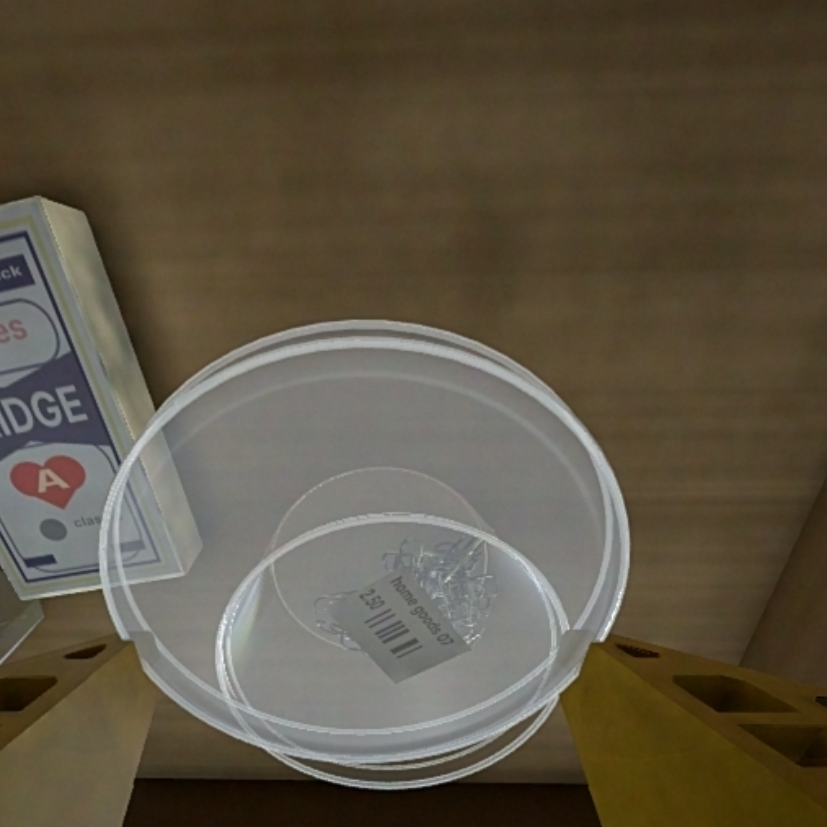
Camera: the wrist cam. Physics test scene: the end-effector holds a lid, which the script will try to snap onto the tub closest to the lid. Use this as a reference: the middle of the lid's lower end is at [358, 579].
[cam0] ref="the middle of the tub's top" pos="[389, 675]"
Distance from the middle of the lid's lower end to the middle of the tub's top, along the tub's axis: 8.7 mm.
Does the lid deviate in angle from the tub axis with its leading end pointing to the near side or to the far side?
Near side
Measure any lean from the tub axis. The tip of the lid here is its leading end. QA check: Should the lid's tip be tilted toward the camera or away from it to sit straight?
The tip should be tilted 5° away from the camera.
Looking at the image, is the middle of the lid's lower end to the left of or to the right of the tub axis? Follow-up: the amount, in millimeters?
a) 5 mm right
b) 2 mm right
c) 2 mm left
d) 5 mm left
d
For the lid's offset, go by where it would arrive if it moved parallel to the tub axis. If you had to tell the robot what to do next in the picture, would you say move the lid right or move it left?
I'd say move it right.
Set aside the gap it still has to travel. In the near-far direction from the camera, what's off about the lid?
It's too near the camera.
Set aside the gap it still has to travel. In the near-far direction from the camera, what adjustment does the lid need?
Move it farther from the camera.
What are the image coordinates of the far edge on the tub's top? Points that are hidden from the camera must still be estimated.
[397, 790]
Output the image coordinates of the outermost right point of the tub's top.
[572, 665]
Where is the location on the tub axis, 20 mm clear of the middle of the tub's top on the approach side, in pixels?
[397, 747]
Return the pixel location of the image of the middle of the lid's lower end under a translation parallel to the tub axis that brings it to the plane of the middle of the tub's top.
[357, 557]
